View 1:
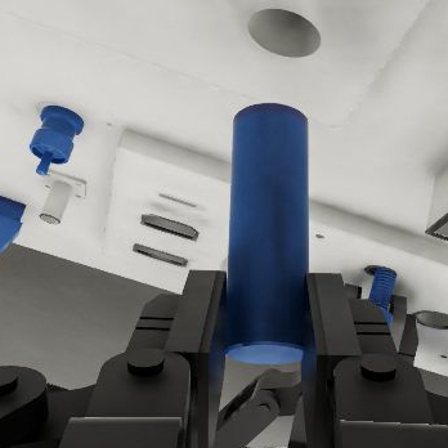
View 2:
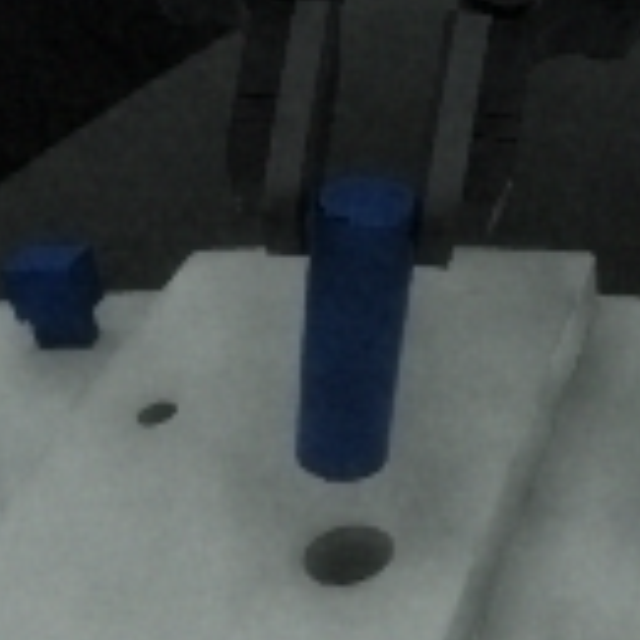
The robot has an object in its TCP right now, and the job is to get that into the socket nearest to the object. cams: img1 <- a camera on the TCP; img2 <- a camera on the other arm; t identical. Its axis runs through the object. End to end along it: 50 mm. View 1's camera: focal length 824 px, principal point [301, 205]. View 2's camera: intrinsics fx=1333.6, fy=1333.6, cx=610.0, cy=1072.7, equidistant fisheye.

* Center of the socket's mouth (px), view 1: [284, 34]
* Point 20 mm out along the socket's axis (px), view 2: [329, 468]
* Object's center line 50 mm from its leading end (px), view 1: [265, 353]
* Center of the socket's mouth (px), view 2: [348, 553]
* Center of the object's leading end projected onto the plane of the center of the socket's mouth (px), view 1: [295, 36]

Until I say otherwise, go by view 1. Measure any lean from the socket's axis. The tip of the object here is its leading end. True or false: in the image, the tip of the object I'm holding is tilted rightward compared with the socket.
False

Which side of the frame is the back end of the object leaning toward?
Right
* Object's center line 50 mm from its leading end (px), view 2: [366, 200]
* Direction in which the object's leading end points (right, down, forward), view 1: [0.00, -0.92, 0.40]
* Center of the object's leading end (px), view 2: [341, 455]
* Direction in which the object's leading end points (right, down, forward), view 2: [-0.20, 0.43, 0.88]
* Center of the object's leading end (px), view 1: [270, 120]
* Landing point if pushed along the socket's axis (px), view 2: [361, 551]

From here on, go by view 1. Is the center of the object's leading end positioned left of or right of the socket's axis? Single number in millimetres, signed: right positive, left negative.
2.5

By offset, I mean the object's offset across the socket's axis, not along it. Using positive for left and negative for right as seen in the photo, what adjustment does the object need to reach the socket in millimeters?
+2.5 mm
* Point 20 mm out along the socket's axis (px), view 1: [262, 108]
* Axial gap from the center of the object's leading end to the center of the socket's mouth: 22.6 mm

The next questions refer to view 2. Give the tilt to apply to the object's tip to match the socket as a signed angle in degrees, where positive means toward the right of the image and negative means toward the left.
+12°

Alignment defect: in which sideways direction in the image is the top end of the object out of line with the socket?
Right
